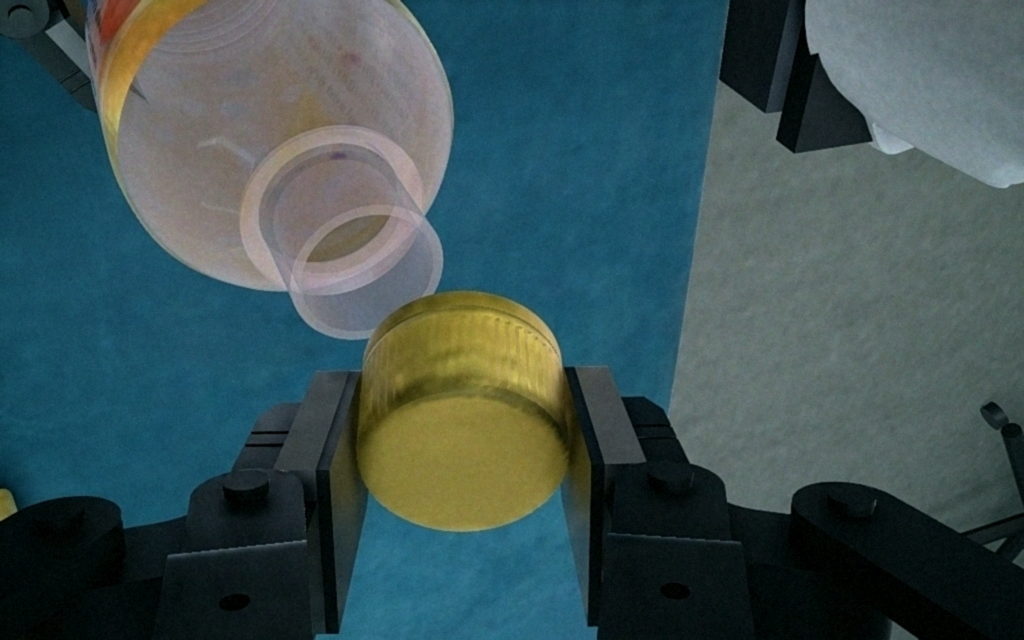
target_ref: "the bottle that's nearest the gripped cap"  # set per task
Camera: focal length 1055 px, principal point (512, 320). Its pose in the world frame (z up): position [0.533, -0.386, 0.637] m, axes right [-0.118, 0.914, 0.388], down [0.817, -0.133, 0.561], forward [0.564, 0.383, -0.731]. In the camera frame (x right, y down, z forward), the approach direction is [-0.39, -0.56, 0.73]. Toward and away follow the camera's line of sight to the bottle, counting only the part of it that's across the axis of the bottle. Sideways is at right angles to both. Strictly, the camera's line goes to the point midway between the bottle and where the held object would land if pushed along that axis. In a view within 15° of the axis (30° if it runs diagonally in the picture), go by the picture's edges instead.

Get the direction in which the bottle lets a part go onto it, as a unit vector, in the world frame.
[0.00, 0.00, -1.00]

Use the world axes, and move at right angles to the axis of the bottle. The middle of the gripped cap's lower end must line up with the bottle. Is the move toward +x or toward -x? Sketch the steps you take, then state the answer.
Move to the right ≈ -5.3 mm, along [-0.46, 0.89, 0.00]
Move away from the viewer ≈ -11.0 mm, along [0.89, 0.46, 0.00]
x: -5.3 × -0.46 + -11.0 × 0.89 = -7.4 mm
Answer: -x

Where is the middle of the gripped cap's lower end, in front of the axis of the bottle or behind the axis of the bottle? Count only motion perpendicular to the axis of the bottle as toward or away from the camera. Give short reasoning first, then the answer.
Leading end at (462, 370), bottle at (369, 275)
Gap along the axis ≈ 18.2 mm
Pushed straight on, it lands at (424, 305)
Its miss has a component of 53.0 px away from the viewer
Scale that way ≈ 4.83 px/mm
Offset = 53.0 / 4.83 = 11.0 mm
Answer: Behind

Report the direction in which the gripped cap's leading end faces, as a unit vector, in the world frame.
[-0.06, 0.34, -0.94]

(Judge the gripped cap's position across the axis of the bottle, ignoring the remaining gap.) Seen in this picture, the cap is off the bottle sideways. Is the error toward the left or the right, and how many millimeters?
Toward the right, 5.3 mm

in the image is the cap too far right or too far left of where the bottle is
too far right

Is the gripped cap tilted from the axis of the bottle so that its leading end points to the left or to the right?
Right

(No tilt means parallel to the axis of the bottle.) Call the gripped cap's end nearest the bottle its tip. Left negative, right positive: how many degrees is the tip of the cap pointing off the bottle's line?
19°

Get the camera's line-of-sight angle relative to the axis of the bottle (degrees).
37

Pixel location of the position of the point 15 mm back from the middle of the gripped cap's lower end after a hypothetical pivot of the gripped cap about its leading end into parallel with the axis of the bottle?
(499, 432)
